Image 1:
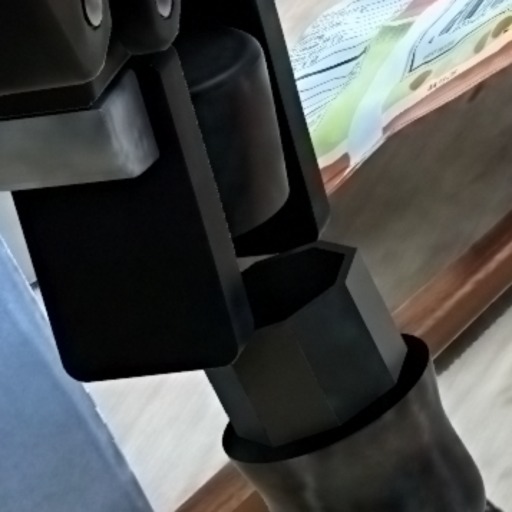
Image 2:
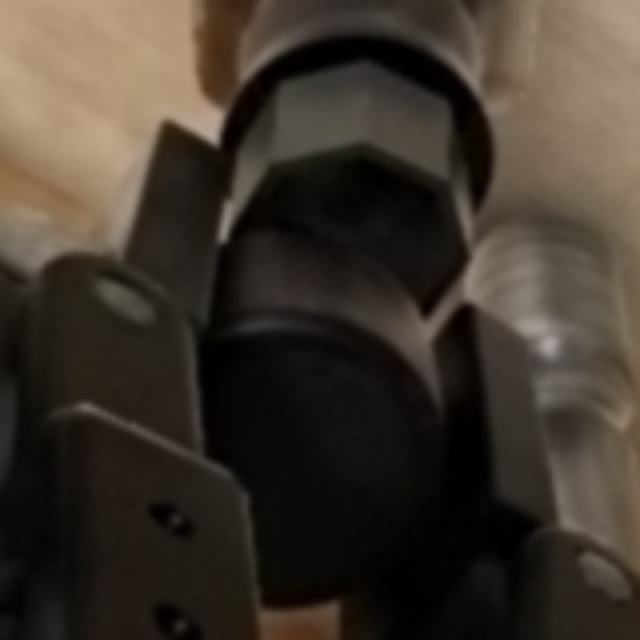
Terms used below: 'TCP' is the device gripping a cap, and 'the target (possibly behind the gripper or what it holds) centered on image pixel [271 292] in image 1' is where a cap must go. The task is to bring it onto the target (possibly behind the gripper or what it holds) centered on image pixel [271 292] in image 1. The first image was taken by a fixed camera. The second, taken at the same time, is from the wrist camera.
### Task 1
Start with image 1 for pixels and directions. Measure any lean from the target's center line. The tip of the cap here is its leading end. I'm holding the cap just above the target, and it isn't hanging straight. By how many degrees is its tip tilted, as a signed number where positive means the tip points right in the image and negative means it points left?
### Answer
-13°

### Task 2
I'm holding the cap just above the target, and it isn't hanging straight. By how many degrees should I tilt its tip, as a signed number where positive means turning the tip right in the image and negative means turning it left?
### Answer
13°

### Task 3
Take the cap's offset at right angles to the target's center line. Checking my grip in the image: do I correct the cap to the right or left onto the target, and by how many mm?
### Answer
Right, 5.6 mm

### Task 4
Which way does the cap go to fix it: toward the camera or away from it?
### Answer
Toward the camera, 5.3 mm.

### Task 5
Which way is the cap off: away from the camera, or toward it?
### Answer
away
